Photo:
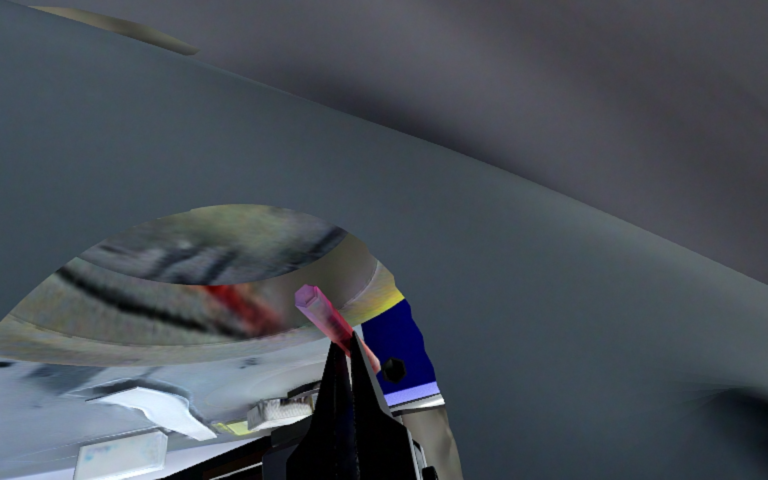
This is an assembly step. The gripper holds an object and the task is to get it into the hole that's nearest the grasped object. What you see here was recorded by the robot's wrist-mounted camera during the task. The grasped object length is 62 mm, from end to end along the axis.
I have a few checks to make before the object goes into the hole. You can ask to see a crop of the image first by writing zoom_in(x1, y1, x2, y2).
zoom_in(320, 330, 420, 430)
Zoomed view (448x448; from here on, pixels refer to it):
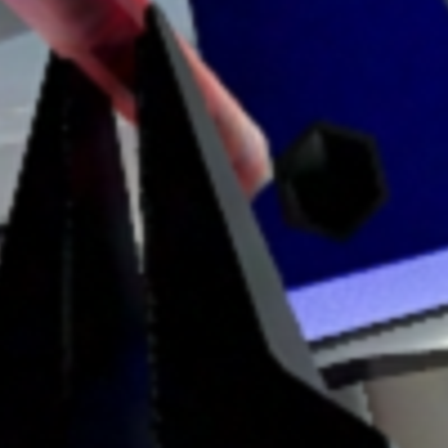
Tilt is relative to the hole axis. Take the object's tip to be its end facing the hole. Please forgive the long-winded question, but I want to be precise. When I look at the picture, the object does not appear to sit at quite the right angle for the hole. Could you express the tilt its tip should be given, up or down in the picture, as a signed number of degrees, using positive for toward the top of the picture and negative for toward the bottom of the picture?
+6°
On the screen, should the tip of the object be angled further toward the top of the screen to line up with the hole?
Yes
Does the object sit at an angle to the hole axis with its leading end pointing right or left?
right
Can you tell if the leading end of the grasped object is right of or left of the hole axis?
left
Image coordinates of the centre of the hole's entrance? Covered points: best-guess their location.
(329, 179)
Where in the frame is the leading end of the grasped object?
(238, 169)
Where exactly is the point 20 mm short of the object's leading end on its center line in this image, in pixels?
(167, 93)
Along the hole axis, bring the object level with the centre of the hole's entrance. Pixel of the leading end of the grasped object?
(246, 181)
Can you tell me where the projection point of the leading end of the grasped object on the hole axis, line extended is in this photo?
(325, 168)
